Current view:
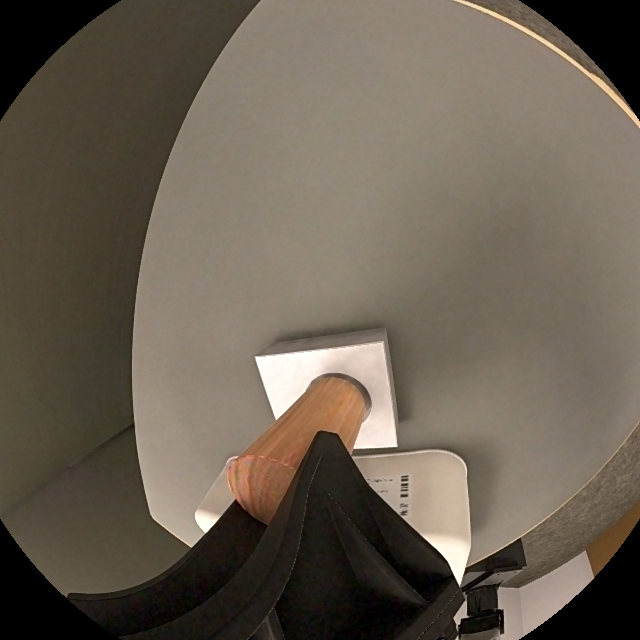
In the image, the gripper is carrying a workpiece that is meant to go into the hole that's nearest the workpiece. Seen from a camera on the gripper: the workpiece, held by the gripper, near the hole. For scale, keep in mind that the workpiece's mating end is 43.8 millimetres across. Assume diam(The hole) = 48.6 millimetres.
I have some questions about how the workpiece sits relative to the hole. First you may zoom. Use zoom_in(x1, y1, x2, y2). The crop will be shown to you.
zoom_in(220, 290, 490, 560)
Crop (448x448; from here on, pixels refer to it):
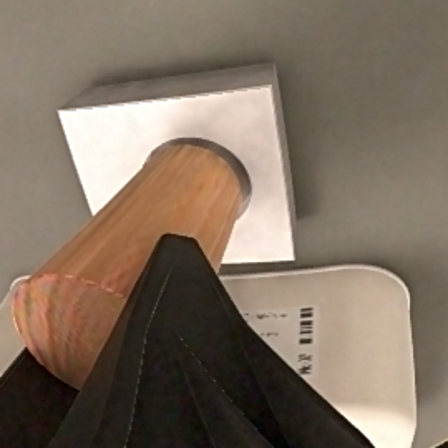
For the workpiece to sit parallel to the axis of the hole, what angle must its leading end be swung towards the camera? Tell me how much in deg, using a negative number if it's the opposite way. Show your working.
Leading end at (189, 193)
50 mm back along its center line: (148, 257)
If it were straight, that would be at (153, 275)
The difference has a component of 13.2 px nearer to the camera
At about 2.04 px/mm, that's 13.2 / 2.04 = 6.5 mm
Its back end leans asin(6.5 / 50) = 7° that way, so its leading end points further from the camera
Answer: 7
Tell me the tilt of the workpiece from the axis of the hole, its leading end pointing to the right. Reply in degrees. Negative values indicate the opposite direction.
4
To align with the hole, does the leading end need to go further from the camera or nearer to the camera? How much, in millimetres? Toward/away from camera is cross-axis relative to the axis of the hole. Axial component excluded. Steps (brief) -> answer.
Leading end at (189, 193), hole at (194, 187)
Gap along the axis ≈ 5.7 mm
Pushed straight in, it lands at (192, 186)
Its miss has a component of 0.2 px nearer to the camera
Scale that way ≈ 1.89 px/mm
Offset = 0.2 / 1.89 = 0.1 mm
Answer: 0.1 mm further
